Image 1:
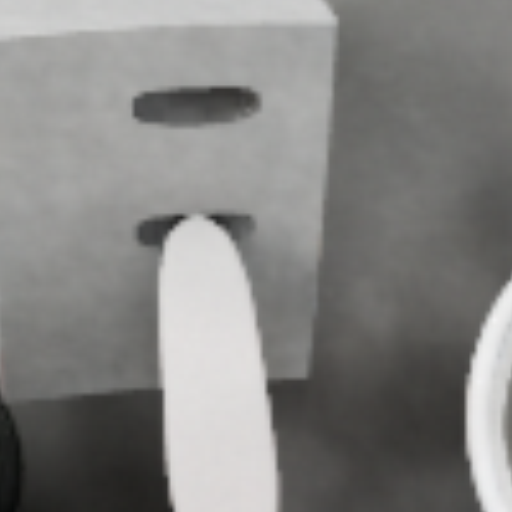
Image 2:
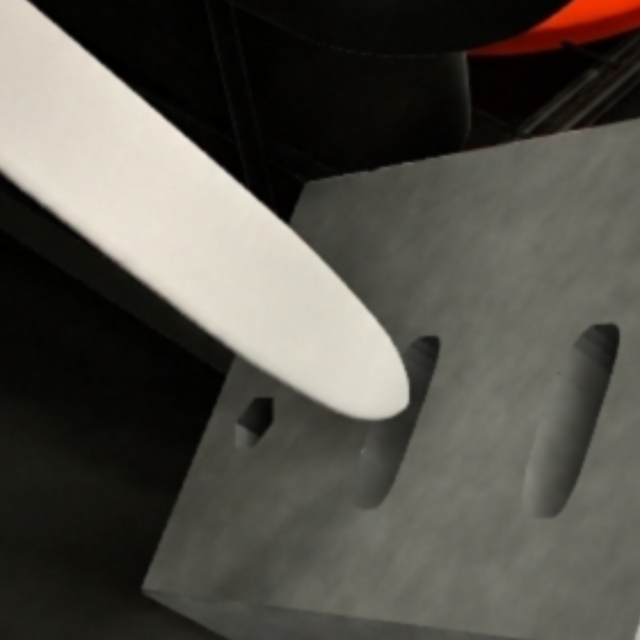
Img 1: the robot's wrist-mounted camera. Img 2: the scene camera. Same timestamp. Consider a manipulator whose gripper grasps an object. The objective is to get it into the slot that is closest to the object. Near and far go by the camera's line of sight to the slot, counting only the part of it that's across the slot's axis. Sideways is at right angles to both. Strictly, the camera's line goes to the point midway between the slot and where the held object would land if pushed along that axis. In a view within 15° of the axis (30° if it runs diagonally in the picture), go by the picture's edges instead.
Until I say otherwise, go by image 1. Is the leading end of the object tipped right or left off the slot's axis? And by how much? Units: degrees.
right, 9°
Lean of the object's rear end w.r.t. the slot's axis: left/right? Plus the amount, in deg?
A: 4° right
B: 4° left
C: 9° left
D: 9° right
C
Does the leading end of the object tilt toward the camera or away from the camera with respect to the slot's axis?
toward
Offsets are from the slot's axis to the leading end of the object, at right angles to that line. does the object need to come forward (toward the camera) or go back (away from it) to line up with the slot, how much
back, 3.9 mm
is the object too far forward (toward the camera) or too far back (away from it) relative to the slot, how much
too far forward, 3.9 mm
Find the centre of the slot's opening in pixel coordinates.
(195, 231)
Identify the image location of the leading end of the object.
(196, 220)
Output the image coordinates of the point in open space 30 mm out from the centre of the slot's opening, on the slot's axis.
(236, 328)
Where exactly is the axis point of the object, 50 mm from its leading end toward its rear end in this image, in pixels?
(220, 422)
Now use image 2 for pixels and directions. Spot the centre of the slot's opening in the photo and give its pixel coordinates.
(393, 420)
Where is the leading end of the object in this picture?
(402, 405)
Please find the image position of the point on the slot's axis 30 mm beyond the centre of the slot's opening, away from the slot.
(175, 279)
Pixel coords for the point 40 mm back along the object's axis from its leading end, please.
(100, 162)
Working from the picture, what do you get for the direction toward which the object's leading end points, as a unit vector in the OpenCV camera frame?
[0.74, 0.60, 0.32]
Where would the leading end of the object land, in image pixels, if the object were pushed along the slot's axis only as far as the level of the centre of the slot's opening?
(420, 417)
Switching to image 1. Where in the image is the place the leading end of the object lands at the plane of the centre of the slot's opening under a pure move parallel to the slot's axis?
(193, 212)
